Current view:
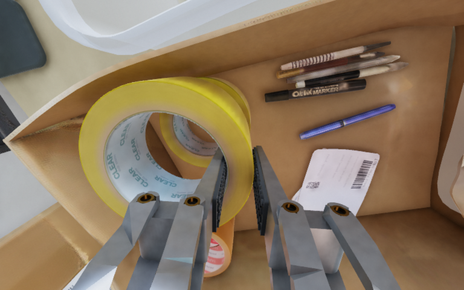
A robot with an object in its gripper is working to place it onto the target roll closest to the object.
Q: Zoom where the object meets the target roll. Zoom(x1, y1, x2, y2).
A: zoom(90, 10, 310, 230)
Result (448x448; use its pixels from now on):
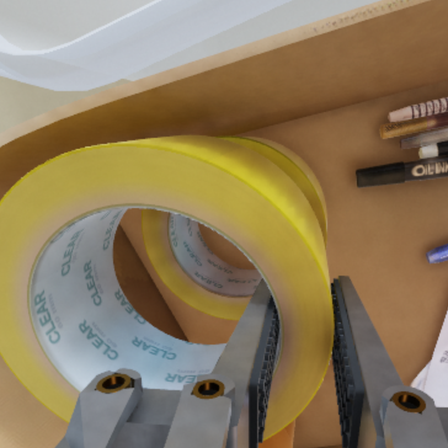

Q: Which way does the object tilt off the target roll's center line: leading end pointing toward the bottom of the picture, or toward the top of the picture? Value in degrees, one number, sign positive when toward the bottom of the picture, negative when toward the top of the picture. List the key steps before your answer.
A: Leading end at (203, 265)
50 mm back along its center line: (167, 316)
If it were straight, that would be at (160, 309)
The difference has a component of 6.0 px toward the bottom of the picture
At about 2.51 px/mm, that's 6.0 / 2.51 = 2.4 mm
Its rear end leans asin(2.4 / 50) = 3° that way, so its leading end points toward the top of the picture
Answer: -3
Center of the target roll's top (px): (232, 236)
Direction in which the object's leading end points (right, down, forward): [0.05, -0.39, 0.92]
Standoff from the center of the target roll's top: 60.1 mm
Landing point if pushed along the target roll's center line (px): (233, 235)
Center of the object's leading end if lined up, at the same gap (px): (202, 267)
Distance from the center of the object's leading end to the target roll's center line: 1.3 mm
